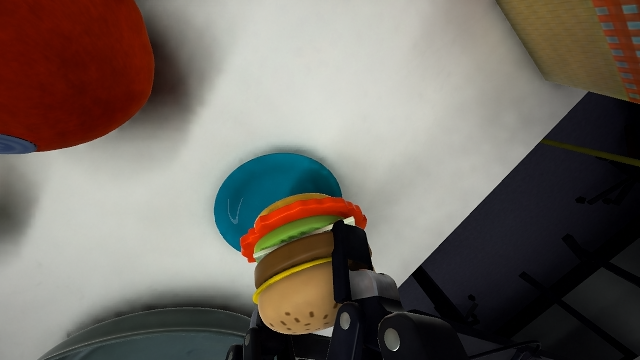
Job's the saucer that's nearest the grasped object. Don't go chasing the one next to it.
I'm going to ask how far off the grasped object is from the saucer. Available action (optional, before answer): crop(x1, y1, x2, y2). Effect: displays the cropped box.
crop(110, 50, 420, 360)
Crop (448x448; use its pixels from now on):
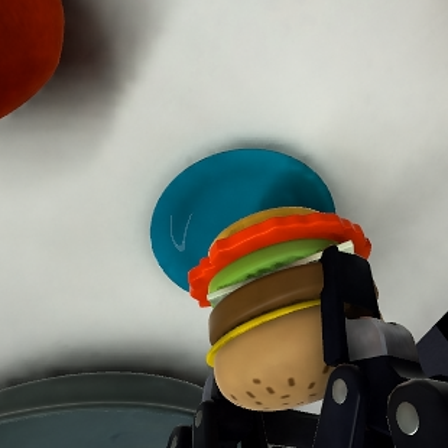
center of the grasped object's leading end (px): [273, 242]
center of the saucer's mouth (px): [250, 234]
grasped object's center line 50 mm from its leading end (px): [298, 353]
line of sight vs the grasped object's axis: 60°
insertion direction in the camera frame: [-0.23, -0.41, 0.88]
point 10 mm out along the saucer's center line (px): [251, 245]
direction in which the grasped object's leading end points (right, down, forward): [-0.25, -0.74, 0.62]
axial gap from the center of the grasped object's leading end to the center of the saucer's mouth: 1.85 cm
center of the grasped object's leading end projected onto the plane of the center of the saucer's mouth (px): [268, 222]
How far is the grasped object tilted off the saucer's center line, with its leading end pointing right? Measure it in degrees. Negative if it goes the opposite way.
-1
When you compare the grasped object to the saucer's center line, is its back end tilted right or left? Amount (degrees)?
right, 1°
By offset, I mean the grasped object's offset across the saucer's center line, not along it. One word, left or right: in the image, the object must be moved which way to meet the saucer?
left
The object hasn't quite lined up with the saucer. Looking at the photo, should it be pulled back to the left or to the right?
It should be pulled back to the left.
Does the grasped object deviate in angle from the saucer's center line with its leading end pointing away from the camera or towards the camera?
towards
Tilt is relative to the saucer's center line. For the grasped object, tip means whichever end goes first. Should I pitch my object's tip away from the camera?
Yes.
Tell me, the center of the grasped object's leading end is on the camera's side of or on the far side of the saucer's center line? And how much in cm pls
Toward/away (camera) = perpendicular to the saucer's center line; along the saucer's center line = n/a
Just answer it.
camera's side, 0.51 cm
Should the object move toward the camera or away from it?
away
